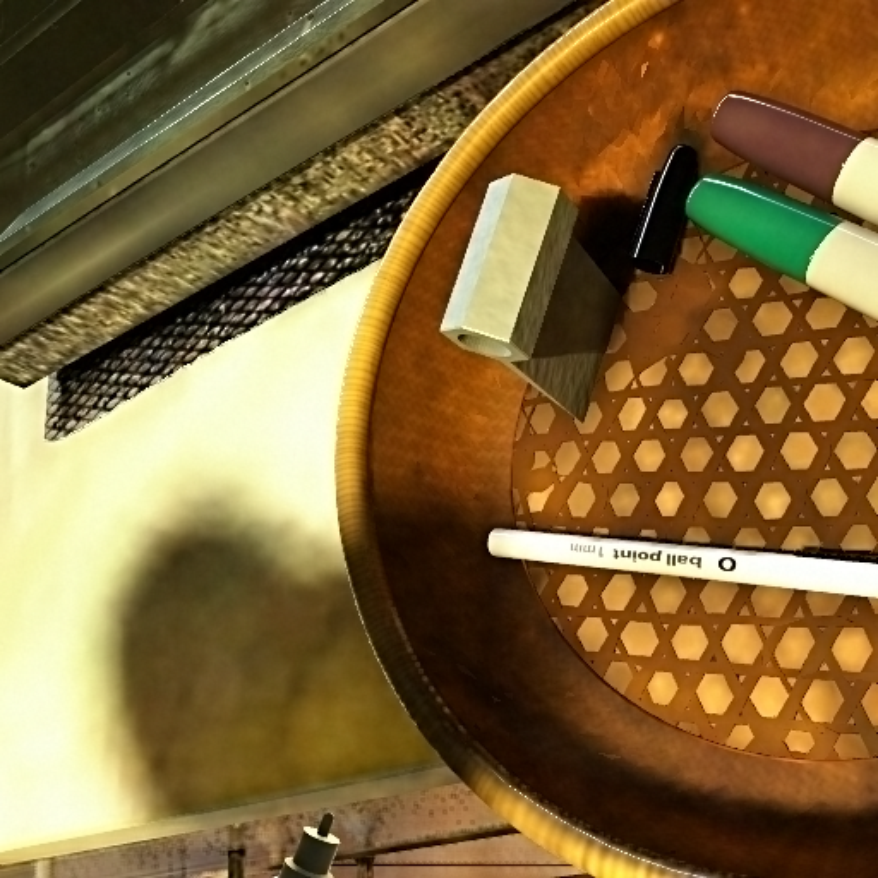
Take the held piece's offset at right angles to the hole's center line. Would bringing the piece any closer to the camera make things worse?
Yes
